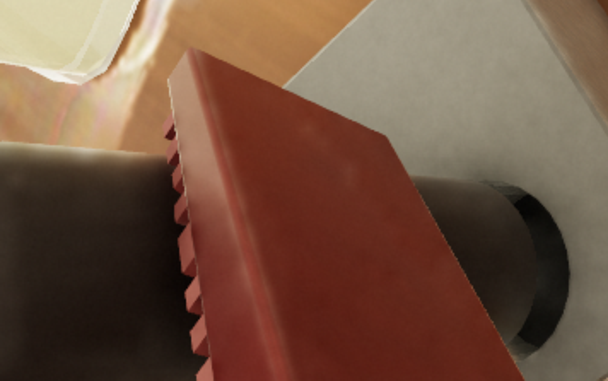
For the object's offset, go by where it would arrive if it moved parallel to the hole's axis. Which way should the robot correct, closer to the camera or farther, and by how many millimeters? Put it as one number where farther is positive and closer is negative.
-2.2 mm
